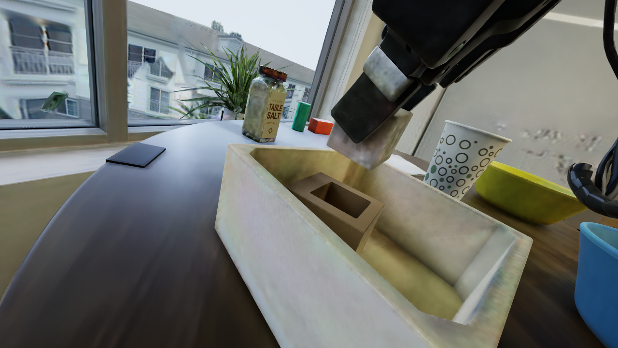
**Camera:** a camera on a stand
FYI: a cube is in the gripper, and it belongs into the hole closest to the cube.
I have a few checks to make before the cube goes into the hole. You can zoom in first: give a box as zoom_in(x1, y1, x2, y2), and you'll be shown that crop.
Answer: zoom_in(270, 120, 390, 240)
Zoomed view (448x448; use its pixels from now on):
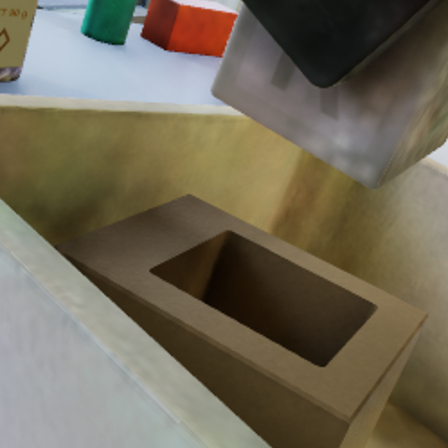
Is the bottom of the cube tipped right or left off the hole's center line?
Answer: left
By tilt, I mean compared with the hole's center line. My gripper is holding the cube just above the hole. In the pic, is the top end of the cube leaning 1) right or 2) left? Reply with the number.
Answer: 1
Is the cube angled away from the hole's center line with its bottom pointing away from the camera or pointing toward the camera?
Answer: away
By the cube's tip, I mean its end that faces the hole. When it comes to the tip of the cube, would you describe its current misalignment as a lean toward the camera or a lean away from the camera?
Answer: Away
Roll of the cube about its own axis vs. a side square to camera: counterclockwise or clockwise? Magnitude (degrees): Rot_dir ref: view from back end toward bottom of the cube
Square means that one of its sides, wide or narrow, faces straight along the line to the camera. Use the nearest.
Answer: clockwise, 17°
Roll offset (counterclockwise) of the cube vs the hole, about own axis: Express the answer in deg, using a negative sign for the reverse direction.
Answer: -4
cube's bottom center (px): (329, 122)
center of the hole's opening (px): (269, 289)
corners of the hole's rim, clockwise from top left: (146, 270), (228, 229), (380, 306), (322, 369)
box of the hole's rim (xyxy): [146, 229, 380, 369]
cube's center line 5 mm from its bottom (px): (342, 94)
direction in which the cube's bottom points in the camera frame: [-0.28, 0.81, 0.51]
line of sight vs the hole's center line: 66°
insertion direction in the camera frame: [-0.29, 0.89, 0.36]
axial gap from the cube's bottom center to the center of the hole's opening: 30.5 mm
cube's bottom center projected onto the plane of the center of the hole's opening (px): (264, 284)
